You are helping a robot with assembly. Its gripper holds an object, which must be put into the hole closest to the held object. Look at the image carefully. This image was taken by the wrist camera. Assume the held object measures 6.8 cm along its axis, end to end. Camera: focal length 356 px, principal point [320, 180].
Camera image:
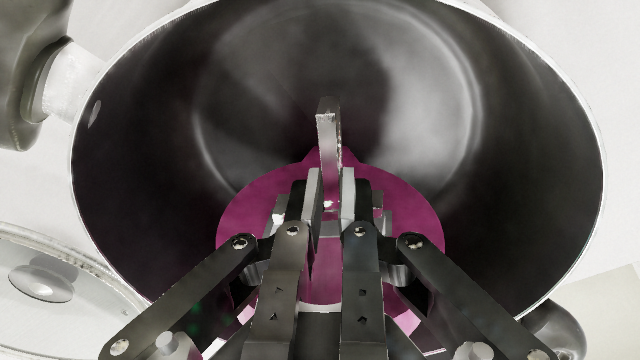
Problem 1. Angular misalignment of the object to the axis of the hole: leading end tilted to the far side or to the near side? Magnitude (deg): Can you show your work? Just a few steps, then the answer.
If it were straight, the object would be seen about 46° from end-on
It's seen about 39° from end-on
Its tail end leans 46 - 39 = 7° to the near side, so its leading end points to the far side
So: Far side, 7°

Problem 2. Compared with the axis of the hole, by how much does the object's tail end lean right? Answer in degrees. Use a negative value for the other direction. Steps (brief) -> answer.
Leading end at [329, 212]
50 mm back along its center line: [321, 139]
If it were straight, that would be at [331, 131]
The difference has a component of 9.7 px left
At about 2.27 px/mm, that's 9.7 / 2.27 = 4.3 mm
Its tail end leans asin(4.3 / 50) = 5° that way, so its leading end points right
So: -5
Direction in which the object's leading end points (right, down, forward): [0.09, 0.70, 0.71]

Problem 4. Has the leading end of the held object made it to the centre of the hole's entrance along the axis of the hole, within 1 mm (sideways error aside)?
No
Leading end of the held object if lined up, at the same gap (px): [329, 212]
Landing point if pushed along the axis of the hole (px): [329, 223]
